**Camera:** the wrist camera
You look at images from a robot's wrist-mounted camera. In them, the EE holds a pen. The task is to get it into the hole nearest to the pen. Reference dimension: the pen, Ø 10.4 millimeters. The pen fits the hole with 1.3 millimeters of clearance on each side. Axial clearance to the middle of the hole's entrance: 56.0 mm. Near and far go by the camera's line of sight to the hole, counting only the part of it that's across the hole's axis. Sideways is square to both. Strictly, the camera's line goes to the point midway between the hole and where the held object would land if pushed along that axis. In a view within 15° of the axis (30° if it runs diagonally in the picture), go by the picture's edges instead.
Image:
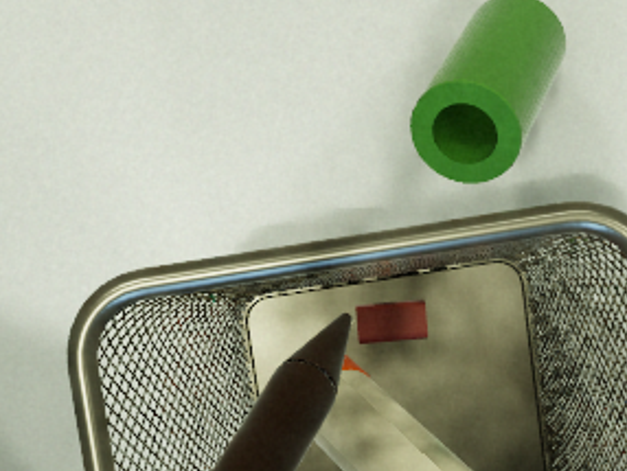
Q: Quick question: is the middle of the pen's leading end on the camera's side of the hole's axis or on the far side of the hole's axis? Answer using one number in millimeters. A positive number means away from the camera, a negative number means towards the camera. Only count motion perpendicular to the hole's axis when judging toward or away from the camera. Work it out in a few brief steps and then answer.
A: Leading end at x=346, y=317, hole at x=464, y=134
Gap along the axis ≈ 56.0 mm
Pushed straight in, it lands at x=440, y=153
Its miss has a component of 29.0 px away from the camera
Scale that way ≈ 4.43 px/mm
Offset = 29.0 / 4.43 = 6.5 mm
Answer: 6.5
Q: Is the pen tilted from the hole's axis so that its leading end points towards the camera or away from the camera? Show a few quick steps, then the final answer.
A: Leading end at x=346, y=317
30 mm back along its center line: x=269, y=445
If it were straight, that would be at x=278, y=435
The difference has a component of 13.9 px away from the camera
At about 4.65 px/mm, that's 13.9 / 4.65 = 3.0 mm
Its back end leans asin(3.0 / 30) = 6° that way, so its leading end points towards the camera
Answer: towards
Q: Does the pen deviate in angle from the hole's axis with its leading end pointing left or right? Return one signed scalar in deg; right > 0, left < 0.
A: 1
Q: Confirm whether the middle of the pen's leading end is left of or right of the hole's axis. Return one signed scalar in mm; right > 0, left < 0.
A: -2.3
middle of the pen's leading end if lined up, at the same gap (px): x=374, y=296
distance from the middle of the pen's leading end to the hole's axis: 6.9 mm
